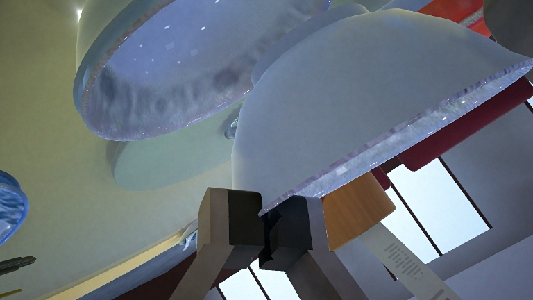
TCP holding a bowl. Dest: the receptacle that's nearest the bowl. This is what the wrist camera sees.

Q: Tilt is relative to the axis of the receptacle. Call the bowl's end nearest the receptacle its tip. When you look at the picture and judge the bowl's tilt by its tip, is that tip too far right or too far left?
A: The tip is too far right.

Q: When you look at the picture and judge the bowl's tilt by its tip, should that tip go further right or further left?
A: The tip should go further left.

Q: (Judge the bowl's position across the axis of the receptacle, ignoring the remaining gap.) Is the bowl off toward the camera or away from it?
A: toward

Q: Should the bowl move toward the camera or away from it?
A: away

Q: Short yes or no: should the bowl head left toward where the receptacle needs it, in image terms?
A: Yes

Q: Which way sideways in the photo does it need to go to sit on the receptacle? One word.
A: left

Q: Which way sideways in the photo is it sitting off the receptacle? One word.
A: right
